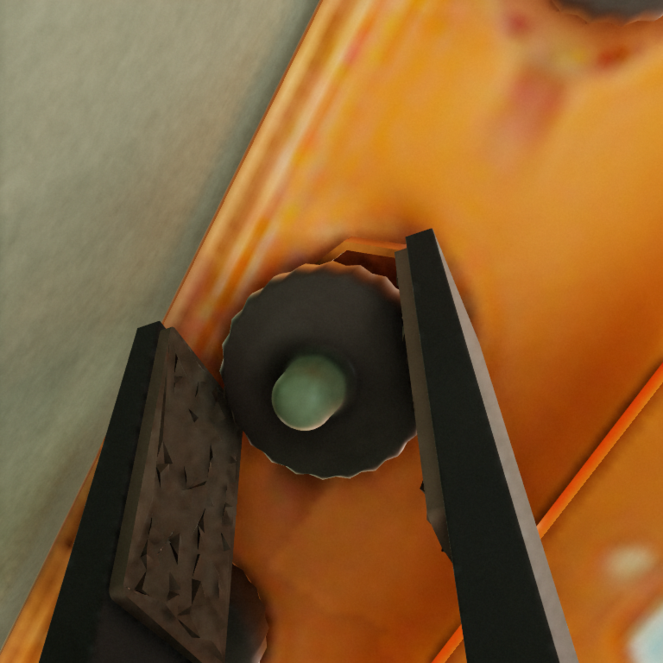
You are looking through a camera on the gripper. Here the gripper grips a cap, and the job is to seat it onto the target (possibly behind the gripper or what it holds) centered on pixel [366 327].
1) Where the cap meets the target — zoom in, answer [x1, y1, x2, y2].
[140, 220, 490, 570]
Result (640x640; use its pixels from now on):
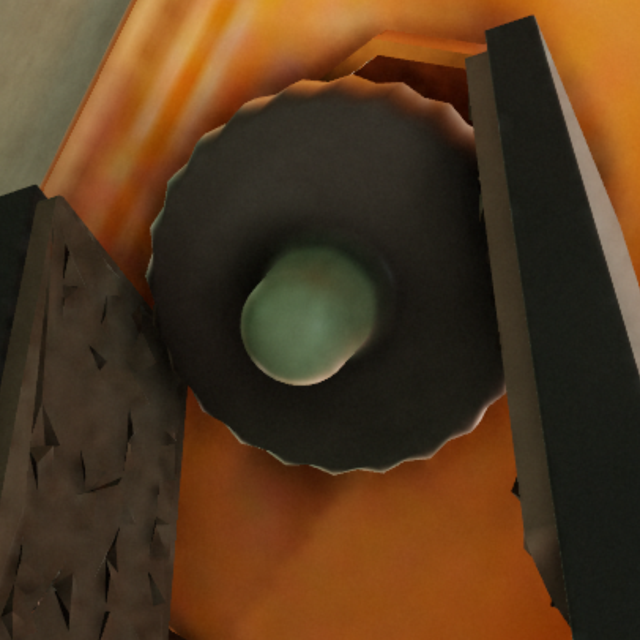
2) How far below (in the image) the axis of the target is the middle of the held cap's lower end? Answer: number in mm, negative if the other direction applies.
6
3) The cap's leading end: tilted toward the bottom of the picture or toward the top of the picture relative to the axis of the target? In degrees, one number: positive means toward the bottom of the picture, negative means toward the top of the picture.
3
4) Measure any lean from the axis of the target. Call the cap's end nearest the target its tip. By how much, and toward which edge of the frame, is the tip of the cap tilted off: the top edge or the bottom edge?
3° toward the bottom edge
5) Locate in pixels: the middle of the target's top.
(414, 197)
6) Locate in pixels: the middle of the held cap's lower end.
(353, 264)
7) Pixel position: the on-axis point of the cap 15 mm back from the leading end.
(316, 306)
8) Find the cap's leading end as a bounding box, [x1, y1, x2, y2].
[171, 73, 546, 446]
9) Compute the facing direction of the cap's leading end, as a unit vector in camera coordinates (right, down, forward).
[0.21, -0.19, 0.96]
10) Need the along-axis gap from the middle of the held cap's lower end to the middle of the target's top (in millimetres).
3
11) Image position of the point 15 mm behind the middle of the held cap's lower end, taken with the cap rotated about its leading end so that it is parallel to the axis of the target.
(313, 315)
